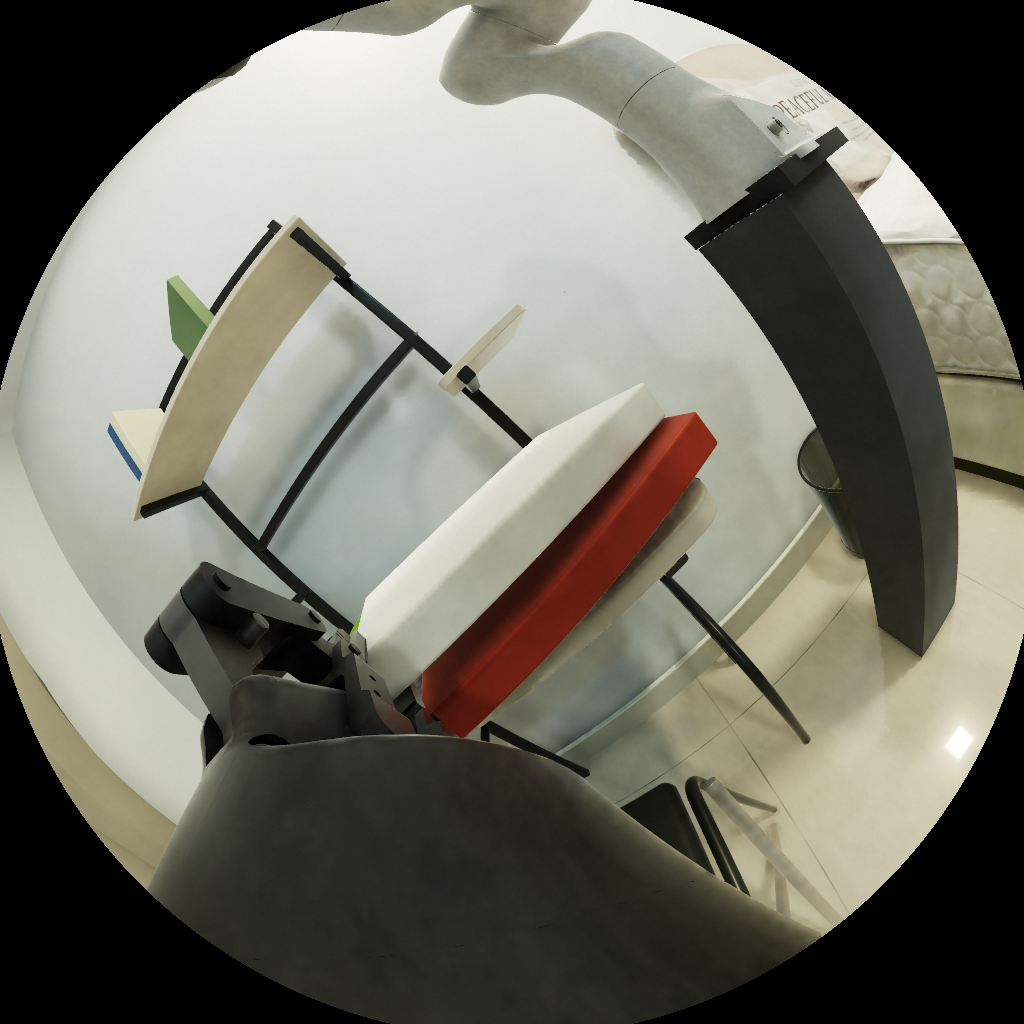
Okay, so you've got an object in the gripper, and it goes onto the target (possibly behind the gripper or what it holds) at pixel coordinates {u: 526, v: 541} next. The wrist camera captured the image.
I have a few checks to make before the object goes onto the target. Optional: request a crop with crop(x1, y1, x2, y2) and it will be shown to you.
crop(220, 320, 810, 910)
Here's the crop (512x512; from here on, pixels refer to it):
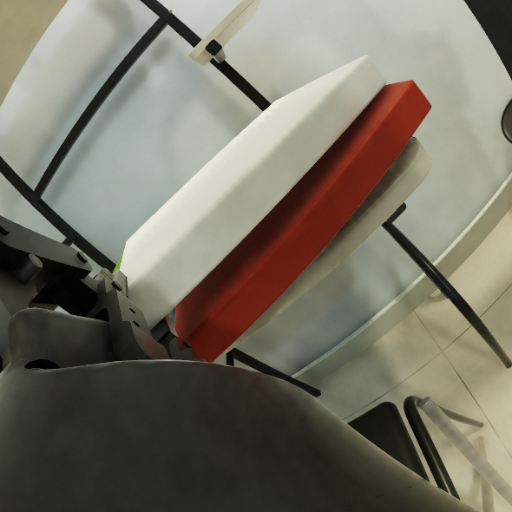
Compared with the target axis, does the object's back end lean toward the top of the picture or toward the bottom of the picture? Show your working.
Leading end at (243, 188)
20 mm back along its center line: (224, 167)
If it were straight, that would be at (222, 170)
The difference has a component of 3.2 px toward the top of the picture
At about 1.42 px/mm, that's 3.2 / 1.42 = 2.3 mm
Its back end leans asin(2.3 / 20) = 7° that way, so its leading end points toward the bottom of the picture
Answer: up
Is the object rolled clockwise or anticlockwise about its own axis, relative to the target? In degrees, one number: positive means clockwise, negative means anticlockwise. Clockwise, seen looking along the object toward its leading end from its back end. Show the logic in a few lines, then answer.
Across its leading end, its midline runs from (143, 286) to (328, 103)
Matched to the target, that would run from (145, 276) to (340, 100)
So it's rolled about 11° anticlockwise
Answer: -11
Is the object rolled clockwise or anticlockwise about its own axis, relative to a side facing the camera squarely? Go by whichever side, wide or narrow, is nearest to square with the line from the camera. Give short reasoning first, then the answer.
Across its leading end, its midline runs from (143, 286) to (328, 103)
Square to the camera, that would run from (145, 275) to (340, 100)
So it's rolled about 11° anticlockwise
Answer: anticlockwise
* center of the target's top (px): (266, 192)
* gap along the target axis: 14.3 mm
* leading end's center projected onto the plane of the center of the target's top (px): (257, 200)
